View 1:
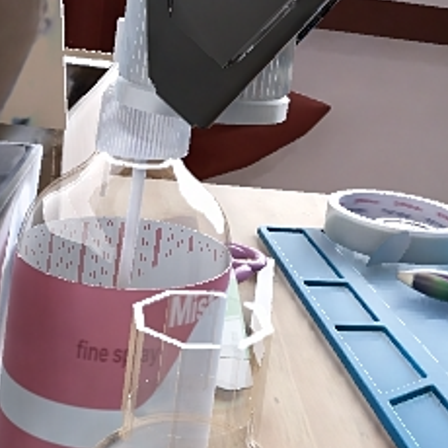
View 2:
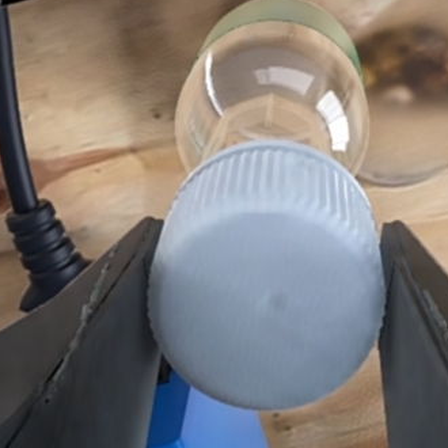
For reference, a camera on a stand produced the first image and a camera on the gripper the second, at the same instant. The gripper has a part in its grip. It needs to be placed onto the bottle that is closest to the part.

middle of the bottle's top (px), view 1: [202, 317]
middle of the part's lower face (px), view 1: [201, 106]
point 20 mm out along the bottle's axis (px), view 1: [216, 212]
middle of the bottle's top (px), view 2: [263, 187]
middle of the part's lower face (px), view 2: [270, 239]
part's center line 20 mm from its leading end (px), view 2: [266, 299]
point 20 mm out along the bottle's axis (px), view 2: [259, 227]
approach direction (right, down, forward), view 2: [0.00, -0.26, 0.97]
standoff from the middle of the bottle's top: 39 mm
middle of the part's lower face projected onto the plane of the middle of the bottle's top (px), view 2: [277, 158]
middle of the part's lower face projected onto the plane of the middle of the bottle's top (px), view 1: [175, 307]
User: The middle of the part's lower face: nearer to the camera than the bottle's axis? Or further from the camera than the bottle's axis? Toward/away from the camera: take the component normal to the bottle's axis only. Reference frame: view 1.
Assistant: further
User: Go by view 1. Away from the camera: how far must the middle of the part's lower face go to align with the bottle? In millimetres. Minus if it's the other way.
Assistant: -4
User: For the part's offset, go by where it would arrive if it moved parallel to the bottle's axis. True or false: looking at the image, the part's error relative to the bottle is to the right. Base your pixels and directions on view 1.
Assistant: False
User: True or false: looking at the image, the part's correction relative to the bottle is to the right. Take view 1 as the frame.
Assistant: True
